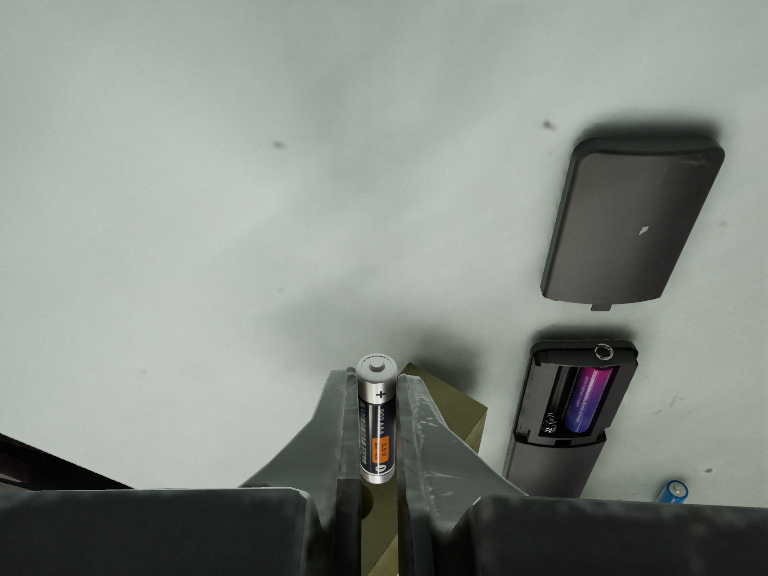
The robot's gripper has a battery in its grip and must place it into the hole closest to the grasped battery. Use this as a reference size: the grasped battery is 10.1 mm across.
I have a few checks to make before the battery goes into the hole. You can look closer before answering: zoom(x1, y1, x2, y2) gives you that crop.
zoom(290, 360, 480, 550)
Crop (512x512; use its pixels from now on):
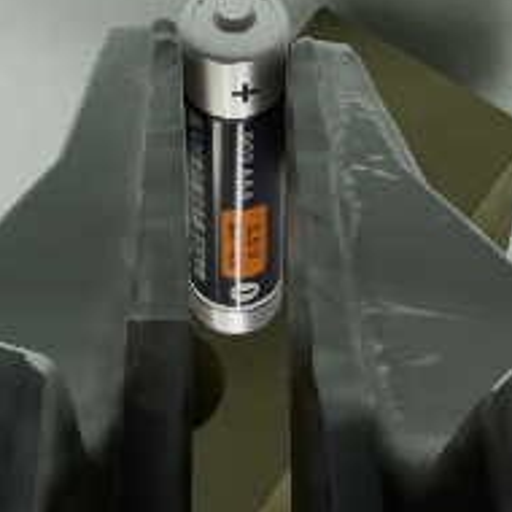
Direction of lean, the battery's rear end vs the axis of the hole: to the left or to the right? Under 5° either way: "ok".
ok
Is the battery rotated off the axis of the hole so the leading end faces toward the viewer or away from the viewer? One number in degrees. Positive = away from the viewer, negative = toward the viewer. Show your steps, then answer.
If it were straight, the battery would be seen about 27° from end-on
It's seen about 35° from end-on
Its rear end leans 35 - 27 = 8° away from the viewer, so its leading end points toward the viewer
So: -8
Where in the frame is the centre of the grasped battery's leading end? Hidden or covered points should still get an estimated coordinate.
(235, 295)
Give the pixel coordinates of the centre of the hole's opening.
(172, 382)
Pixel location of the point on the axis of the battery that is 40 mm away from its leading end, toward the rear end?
(234, 37)
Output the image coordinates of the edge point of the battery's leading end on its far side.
(231, 257)
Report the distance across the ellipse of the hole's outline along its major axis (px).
108 px
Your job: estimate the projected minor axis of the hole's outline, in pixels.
103 px
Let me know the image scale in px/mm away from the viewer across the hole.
8.2
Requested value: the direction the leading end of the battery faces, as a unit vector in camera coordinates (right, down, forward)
[0.00, 0.79, 0.61]
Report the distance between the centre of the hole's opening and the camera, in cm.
19.3 cm
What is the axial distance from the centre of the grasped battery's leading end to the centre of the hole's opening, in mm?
20.9 mm
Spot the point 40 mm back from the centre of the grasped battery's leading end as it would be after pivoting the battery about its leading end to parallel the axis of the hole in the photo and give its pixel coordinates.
(226, 85)
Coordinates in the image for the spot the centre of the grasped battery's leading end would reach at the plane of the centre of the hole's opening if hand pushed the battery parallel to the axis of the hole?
(239, 379)
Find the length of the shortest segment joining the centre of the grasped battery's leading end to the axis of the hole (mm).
7.9 mm
